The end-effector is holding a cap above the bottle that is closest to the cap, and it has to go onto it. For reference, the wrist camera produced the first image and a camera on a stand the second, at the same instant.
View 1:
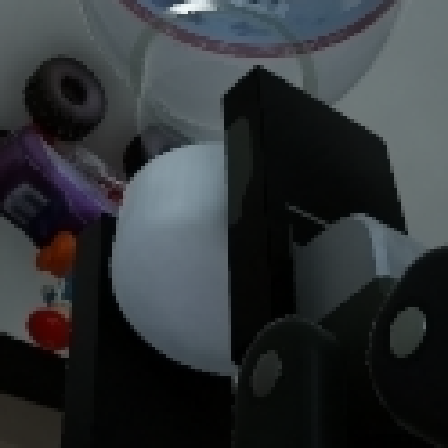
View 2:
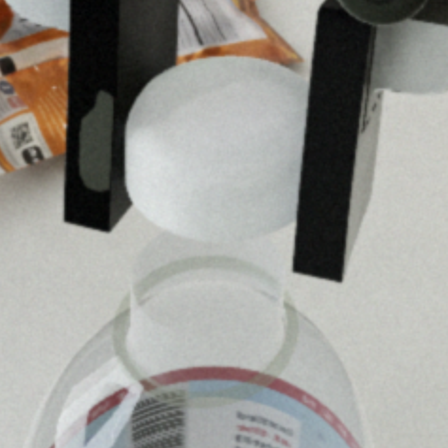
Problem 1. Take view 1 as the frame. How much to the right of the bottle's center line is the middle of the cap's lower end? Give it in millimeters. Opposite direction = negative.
3.4
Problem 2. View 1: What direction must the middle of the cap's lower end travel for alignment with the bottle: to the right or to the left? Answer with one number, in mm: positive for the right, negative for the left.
-3.4
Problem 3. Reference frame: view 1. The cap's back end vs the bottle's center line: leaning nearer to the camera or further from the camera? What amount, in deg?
1° nearer
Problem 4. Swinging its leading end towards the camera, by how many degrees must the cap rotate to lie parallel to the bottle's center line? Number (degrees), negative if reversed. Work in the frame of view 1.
1
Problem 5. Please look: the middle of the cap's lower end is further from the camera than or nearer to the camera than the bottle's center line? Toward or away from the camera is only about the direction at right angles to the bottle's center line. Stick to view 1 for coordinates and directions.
further
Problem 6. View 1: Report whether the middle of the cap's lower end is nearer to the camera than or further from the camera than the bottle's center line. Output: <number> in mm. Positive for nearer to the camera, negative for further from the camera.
-2.8
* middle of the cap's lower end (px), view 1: (229, 228)
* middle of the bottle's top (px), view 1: (215, 127)
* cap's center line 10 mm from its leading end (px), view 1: (221, 287)
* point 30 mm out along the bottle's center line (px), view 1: (192, 298)
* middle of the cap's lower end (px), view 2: (227, 171)
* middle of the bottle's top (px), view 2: (209, 272)
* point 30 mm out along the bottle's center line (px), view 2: (216, 103)
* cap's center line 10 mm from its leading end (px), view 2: (228, 115)
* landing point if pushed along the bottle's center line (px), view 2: (223, 252)
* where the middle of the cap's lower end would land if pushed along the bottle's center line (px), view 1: (238, 146)
